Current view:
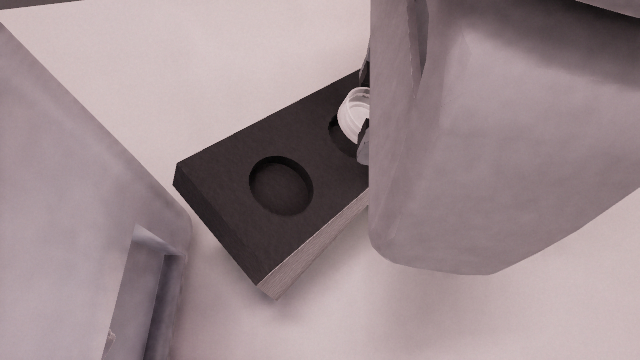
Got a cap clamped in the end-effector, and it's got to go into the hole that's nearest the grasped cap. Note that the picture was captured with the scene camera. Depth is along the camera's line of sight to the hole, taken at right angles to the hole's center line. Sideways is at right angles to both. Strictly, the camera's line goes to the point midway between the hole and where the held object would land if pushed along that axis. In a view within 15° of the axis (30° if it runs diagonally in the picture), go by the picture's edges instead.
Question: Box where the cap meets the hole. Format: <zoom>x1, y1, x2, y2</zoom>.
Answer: <zoom>310, 80, 410, 180</zoom>
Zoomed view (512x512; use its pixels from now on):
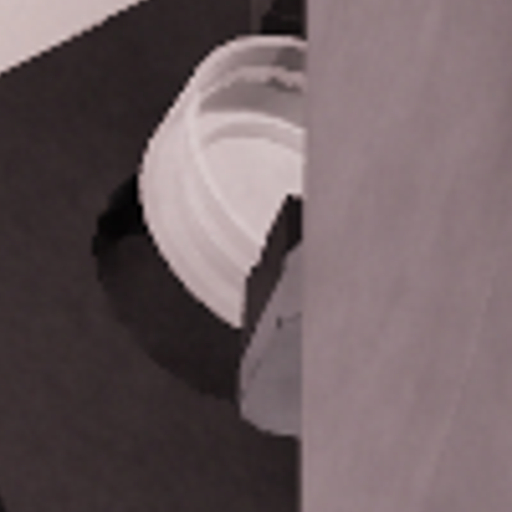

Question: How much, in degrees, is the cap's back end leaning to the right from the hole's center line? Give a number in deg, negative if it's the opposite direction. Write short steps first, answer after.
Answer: Leading end at (269, 228)
10 mm back along its center line: (317, 171)
If it were straight, that would be at (316, 170)
The difference has a component of 1.8 px to the right
At about 9.79 px/mm, that's 1.8 / 9.79 = 0.2 mm
Its back end leans asin(0.2 / 10) = 1° that way, so its leading end points to the left
So: 1

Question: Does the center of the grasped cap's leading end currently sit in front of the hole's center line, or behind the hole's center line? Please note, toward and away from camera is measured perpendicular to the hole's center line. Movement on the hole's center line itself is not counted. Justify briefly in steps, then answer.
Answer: Leading end at (269, 228), hole at (226, 282)
Gap along the axis ≈ 12.7 mm
Pushed straight in, it lands at (214, 294)
Its miss has a component of 17.1 px toward the viewer
Scale that way ≈ 6.26 px/mm
Offset = 17.1 / 6.26 = 2.7 mm
So: in front
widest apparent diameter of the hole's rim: 290 px
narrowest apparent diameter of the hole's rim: 201 px
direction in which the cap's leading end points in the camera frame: [-0.41, 0.46, 0.79]
